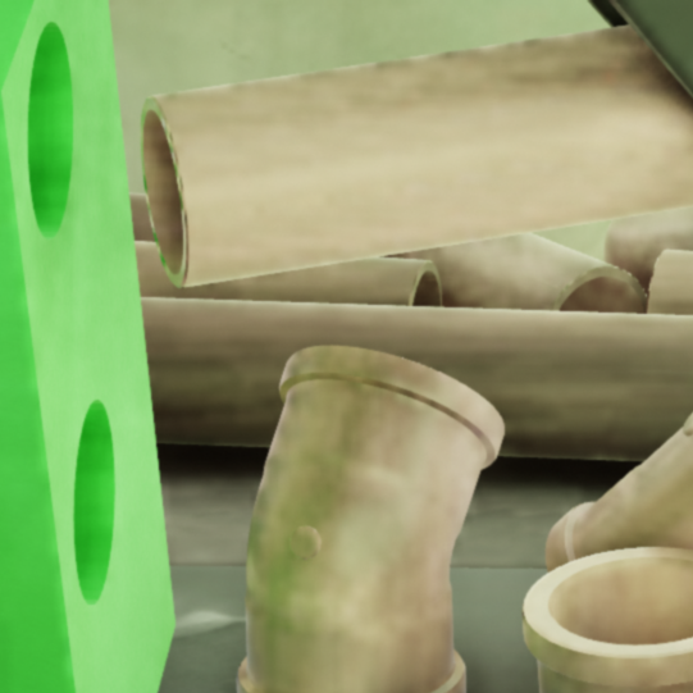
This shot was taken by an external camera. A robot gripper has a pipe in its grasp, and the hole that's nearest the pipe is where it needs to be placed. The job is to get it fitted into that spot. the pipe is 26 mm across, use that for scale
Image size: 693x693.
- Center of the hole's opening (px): (50, 130)
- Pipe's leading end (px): (162, 192)
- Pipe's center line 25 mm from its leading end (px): (342, 164)
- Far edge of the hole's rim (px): (73, 132)
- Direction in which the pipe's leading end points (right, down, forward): [-0.96, 0.16, -0.25]
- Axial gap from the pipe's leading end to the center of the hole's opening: 15.7 mm
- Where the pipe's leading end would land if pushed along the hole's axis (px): (47, 190)
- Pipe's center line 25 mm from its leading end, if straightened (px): (347, 195)
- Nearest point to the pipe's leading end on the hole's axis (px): (165, 132)

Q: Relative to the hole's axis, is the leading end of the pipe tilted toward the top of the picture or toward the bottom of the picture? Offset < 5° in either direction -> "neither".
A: Down

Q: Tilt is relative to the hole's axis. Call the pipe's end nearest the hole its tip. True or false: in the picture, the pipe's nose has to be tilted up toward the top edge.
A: True

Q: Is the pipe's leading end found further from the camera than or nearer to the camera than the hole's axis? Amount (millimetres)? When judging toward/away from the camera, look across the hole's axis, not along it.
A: Nearer, 1.4 mm

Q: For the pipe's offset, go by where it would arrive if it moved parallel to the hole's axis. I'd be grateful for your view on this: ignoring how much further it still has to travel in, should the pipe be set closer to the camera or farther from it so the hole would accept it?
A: farther

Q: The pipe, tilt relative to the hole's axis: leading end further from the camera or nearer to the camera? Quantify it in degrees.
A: Nearer, 22°
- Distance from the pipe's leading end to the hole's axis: 8.1 mm
